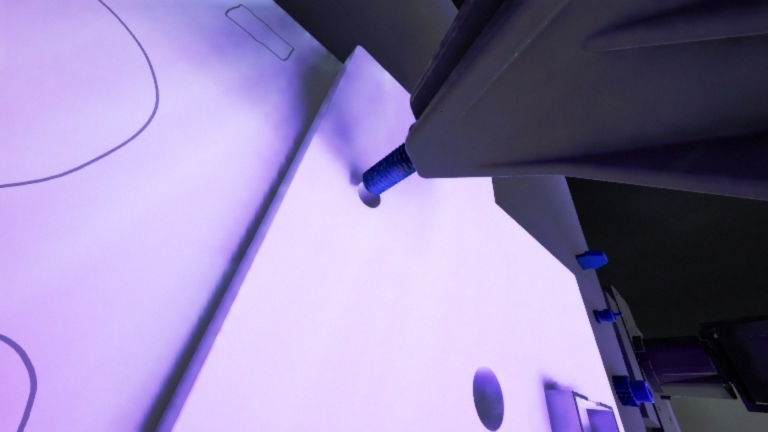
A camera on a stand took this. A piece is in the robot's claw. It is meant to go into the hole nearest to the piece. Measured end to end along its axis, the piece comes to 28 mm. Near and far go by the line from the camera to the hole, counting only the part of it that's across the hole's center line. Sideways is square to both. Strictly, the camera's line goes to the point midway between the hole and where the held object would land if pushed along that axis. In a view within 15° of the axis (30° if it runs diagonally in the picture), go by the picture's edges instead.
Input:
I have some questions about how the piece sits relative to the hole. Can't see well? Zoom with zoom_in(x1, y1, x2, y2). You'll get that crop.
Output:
zoom_in(310, 110, 440, 240)
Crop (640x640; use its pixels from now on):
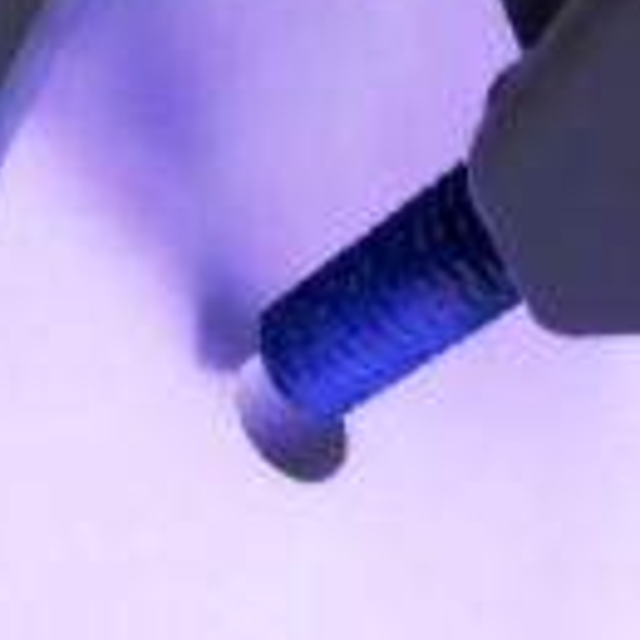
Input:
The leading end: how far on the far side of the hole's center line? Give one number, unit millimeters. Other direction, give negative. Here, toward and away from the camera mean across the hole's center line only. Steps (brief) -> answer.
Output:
Leading end at [304, 362], hole at [293, 416]
Gap along the axis ≈ 5.2 mm
Pushed straight in, it lands at [252, 401]
Its miss has a component of 24.6 px toward the camera
Scale that way ≈ 10.53 px/mm
Offset = 24.6 / 10.53 = 2.3 mm
Answer: -2.3
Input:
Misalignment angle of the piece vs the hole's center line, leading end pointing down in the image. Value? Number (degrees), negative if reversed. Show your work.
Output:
Leading end at [304, 362]
10 mm back along its center line: [423, 280]
If it were straight, that would be at [418, 277]
The difference has a component of 5.0 px down in the image
At about 18.45 px/mm, that's 5.0 / 18.45 = 0.3 mm
Its rear end leans asin(0.3 / 10) = 2° that way, so its leading end points up in the image
Answer: -2
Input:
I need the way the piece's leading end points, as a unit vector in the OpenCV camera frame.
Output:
[-0.68, 0.37, 0.63]
